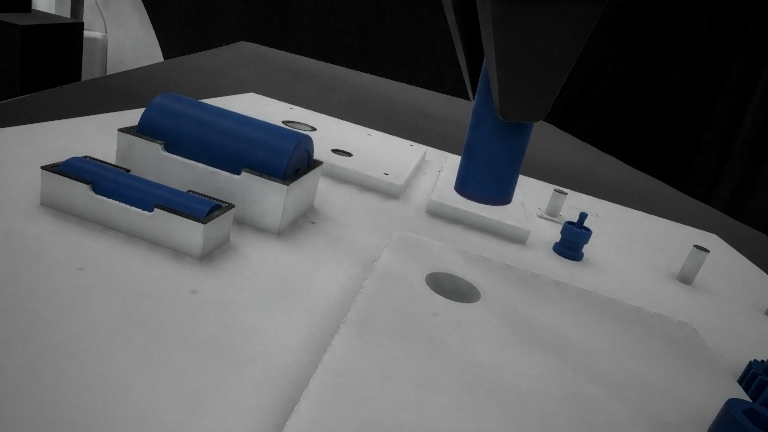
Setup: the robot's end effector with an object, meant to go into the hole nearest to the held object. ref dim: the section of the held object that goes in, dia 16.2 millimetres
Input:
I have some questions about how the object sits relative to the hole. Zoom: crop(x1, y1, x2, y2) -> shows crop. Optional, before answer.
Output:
crop(350, 60, 640, 350)
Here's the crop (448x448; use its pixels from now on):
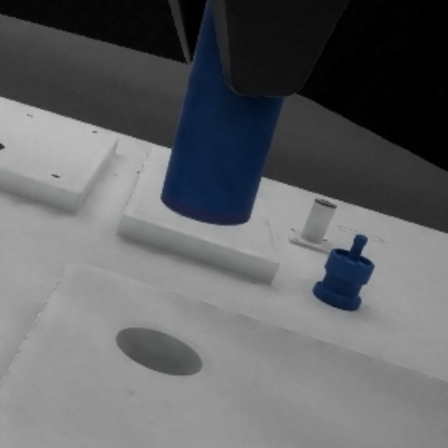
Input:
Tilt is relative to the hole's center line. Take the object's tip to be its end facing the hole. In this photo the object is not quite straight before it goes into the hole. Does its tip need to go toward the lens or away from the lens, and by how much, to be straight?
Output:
Toward the lens, 2°
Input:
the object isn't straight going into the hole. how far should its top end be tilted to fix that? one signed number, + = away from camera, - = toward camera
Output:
+2°
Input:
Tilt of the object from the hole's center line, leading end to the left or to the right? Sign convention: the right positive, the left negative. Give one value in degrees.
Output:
4
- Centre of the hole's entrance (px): (159, 350)
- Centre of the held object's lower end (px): (204, 209)
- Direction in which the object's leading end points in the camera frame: [-0.18, 0.92, 0.36]
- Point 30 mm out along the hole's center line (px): (211, 204)
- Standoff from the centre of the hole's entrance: 28 mm
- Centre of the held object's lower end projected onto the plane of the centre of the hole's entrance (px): (155, 345)
